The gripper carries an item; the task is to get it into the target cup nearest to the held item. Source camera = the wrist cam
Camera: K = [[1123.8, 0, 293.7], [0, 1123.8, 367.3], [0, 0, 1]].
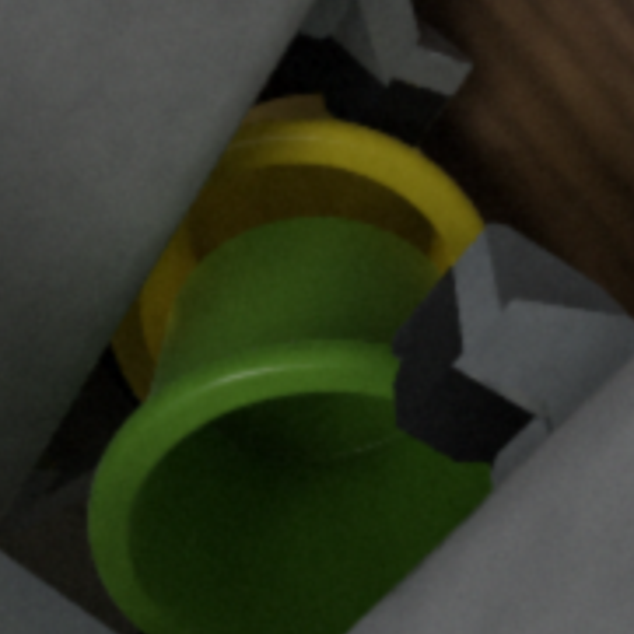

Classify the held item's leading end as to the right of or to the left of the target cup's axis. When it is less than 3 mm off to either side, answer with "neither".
neither
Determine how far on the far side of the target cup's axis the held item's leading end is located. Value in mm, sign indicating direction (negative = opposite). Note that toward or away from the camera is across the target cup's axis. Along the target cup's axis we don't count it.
1.0
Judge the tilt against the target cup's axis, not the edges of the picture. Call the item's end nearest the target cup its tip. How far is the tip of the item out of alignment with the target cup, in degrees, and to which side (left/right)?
4 degrees, left
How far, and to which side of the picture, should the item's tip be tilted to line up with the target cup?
4° to the right
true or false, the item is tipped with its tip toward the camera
true
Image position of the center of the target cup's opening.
[301, 320]
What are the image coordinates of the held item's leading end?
[314, 345]
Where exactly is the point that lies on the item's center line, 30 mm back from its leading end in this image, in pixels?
[321, 500]
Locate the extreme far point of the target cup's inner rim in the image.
[290, 455]
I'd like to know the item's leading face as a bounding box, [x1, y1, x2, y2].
[165, 214, 462, 456]
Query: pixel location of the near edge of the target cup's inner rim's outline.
[314, 164]
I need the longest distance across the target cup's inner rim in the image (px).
323 px
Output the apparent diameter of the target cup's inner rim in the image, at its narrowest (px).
289 px
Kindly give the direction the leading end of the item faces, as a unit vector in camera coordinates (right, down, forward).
[-0.01, -0.60, 0.80]
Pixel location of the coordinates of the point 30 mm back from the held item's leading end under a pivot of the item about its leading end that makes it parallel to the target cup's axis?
[305, 473]
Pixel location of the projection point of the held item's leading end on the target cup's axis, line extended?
[299, 337]
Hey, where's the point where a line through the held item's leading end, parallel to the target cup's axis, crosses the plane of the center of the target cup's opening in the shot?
[315, 327]
